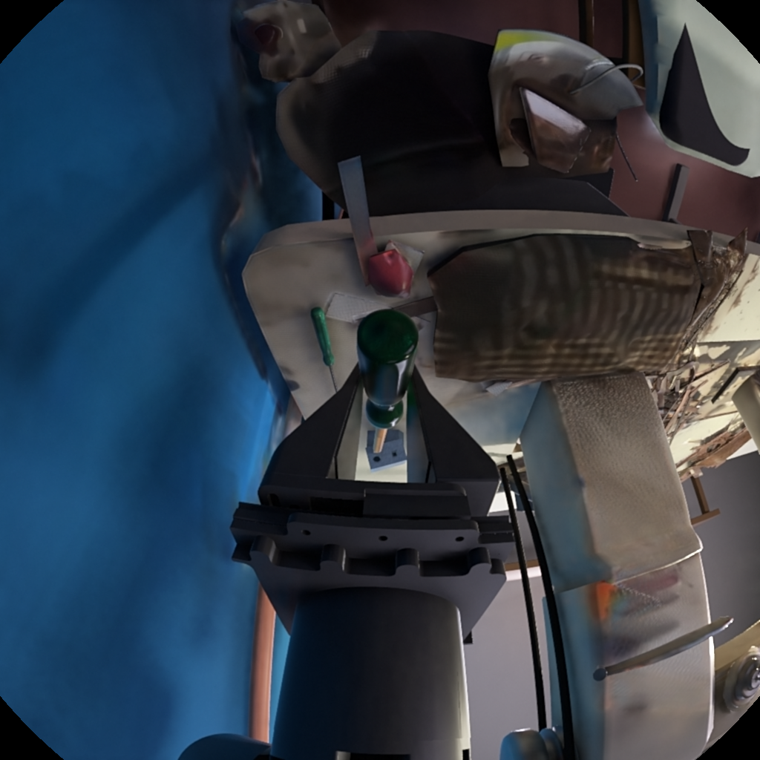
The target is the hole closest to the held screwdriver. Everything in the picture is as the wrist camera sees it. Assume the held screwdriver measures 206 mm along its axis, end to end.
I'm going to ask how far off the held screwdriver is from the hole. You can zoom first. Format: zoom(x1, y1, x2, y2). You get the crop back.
zoom(330, 400, 430, 500)
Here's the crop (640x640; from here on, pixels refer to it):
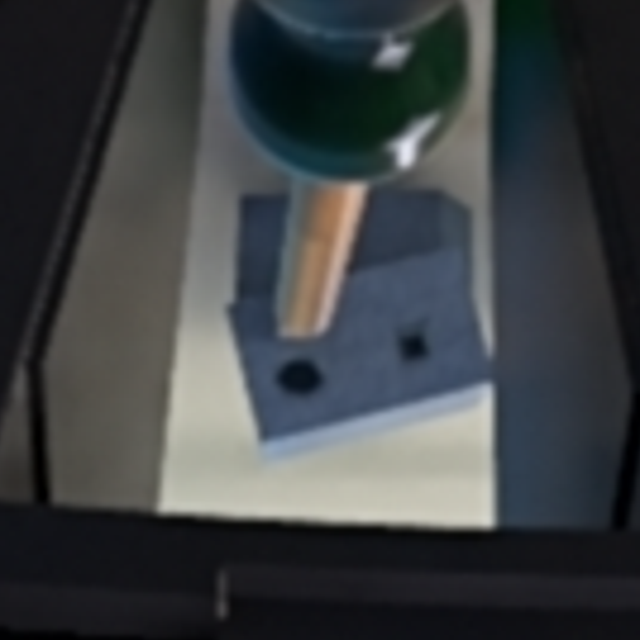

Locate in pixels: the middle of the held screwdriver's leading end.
[299, 331]

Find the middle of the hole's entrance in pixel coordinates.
[298, 371]

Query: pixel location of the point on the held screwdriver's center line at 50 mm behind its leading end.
[304, 245]

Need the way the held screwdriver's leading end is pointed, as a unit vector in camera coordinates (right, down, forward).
[-0.02, 0.41, 0.91]

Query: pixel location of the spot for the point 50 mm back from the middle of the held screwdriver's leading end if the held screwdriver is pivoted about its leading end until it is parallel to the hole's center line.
[300, 277]

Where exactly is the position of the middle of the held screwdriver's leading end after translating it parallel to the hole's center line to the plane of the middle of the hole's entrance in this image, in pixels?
[299, 332]

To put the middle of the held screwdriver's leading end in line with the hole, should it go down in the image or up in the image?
down

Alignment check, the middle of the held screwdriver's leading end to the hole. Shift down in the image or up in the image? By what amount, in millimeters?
down, 5.5 mm

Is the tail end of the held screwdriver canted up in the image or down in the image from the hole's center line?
up

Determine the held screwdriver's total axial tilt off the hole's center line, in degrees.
4°
